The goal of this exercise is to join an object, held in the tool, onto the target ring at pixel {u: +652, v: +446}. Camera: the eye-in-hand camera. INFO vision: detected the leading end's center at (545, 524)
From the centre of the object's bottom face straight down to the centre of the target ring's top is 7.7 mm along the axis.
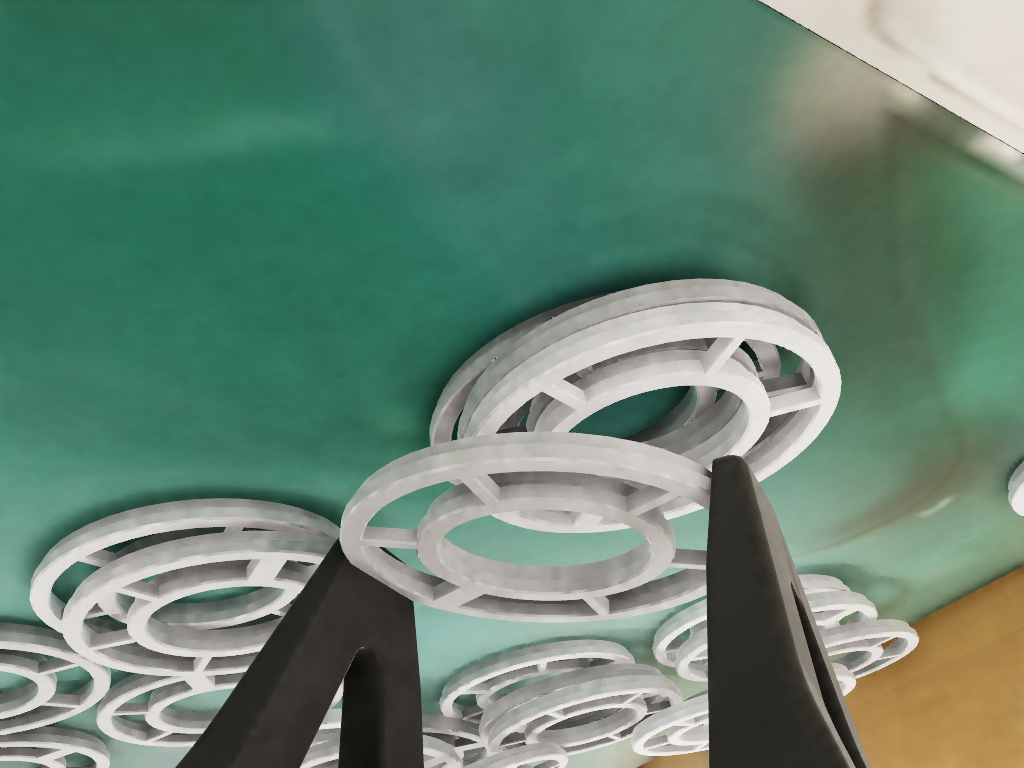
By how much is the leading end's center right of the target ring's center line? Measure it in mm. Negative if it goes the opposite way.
-16.7
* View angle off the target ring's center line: 63°
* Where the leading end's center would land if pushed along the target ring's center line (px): (532, 474)
